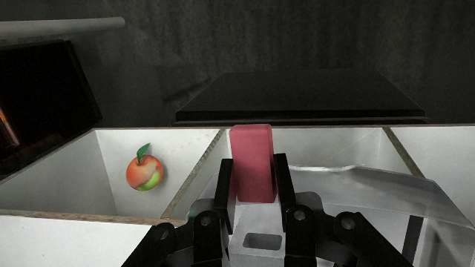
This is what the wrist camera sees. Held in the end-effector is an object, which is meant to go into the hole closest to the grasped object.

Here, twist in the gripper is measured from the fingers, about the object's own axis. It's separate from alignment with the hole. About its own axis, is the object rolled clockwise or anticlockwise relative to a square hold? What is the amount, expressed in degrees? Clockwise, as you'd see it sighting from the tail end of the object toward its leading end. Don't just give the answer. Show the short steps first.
Across its leading end, its midline runs from [240, 198] to [276, 199]
Square in the fingers, that would run from [239, 199] to [276, 197]
So it's rolled about 12° clockwise
=> 12° clockwise

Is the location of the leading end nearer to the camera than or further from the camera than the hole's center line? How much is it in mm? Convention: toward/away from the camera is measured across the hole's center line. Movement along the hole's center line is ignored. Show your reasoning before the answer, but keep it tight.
Leading end at [257, 198], hole at [262, 241]
Gap along the axis ≈ 36.5 mm
Pushed straight in, it lands at [263, 248]
Its miss has a component of 7.3 px nearer to the camera
Scale that way ≈ 1.11 px/mm
Offset = 7.3 / 1.11 = 6.6 mm
=> 6.6 mm nearer

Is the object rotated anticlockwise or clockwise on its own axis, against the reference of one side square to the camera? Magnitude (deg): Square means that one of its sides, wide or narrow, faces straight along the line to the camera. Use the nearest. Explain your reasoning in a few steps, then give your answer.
Across its leading end, its midline runs from [240, 198] to [276, 199]
Square to the camera, that would run from [239, 200] to [276, 196]
So it's rolled about 16° clockwise
=> 16° clockwise

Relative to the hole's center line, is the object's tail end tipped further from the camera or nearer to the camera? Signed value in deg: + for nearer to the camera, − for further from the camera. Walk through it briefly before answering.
Leading end at [257, 198]
30 mm back along its center line: [252, 150]
If it were straight, that would be at [252, 152]
The difference has a component of 1.6 px further from the camera
At about 0.76 px/mm, that's 1.6 / 0.76 = 2.1 mm
Its tail end leans asin(2.1 / 30) = 4° that way, so its leading end points nearer to the camera
=> -4

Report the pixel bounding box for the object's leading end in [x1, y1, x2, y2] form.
[237, 193, 277, 204]

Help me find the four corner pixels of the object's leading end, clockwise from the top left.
[242, 193], [277, 194], [274, 204], [237, 203]

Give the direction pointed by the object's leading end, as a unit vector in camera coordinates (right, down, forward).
[0.12, 0.95, 0.29]

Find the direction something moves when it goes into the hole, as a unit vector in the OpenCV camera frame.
[0.11, 0.93, 0.36]
